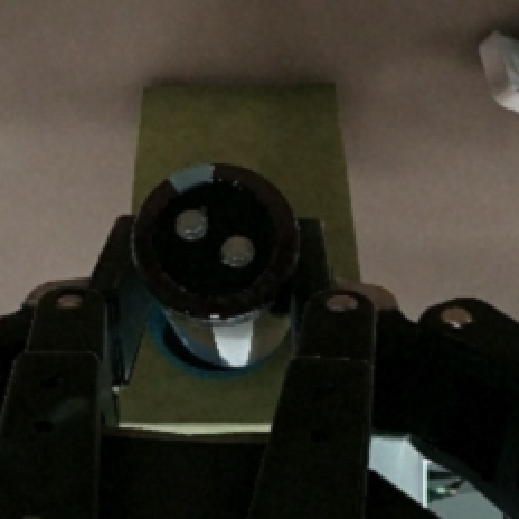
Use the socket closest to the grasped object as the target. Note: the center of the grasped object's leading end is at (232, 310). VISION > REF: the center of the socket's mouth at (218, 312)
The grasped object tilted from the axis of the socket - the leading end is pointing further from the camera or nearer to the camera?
Further
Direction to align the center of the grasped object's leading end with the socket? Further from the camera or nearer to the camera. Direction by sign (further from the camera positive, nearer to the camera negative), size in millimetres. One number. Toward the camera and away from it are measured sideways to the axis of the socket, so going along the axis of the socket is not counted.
1.1
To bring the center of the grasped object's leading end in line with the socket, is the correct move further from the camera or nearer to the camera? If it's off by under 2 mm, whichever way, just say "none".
none
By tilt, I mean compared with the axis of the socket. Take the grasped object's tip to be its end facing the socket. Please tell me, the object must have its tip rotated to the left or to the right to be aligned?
To the left.
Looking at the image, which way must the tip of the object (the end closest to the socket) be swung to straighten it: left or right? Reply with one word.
left
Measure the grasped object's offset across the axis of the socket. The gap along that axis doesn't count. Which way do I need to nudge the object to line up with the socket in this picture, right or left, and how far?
Left, 3.6 mm
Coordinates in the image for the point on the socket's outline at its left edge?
(154, 317)
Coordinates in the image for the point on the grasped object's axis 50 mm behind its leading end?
(218, 253)
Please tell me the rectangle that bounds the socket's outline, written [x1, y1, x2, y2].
[154, 257, 282, 371]
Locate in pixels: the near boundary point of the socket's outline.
(224, 370)
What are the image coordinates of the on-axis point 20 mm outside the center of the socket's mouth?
(214, 279)
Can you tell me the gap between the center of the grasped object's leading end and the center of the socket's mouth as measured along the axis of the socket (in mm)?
3.1 mm
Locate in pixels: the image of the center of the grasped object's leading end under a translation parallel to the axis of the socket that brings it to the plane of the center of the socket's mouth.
(232, 314)
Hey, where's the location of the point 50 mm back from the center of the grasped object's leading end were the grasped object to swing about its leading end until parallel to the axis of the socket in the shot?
(223, 211)
